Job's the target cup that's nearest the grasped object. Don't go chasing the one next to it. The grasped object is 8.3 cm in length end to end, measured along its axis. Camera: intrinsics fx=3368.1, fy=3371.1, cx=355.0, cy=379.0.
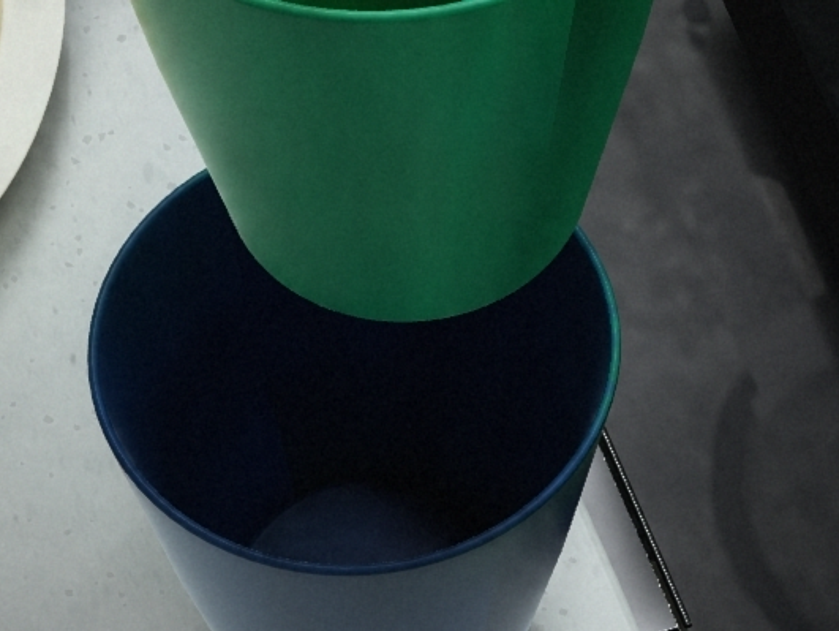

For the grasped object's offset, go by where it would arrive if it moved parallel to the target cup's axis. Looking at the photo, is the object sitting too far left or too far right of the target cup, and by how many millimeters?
Too far right, 9 mm
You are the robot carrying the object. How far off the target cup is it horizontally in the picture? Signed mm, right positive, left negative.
+9 mm
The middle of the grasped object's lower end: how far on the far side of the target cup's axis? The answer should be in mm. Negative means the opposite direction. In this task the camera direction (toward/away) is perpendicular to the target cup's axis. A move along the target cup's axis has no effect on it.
7
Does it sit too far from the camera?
Yes.
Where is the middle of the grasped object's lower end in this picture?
(407, 172)
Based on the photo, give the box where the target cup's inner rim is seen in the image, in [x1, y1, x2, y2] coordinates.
[97, 133, 610, 563]
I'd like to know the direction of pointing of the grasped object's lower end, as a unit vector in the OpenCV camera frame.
[0.05, 0.54, 0.84]
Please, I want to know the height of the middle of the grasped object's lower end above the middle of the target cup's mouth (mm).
31
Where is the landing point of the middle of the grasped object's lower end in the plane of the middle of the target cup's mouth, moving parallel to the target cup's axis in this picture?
(413, 294)
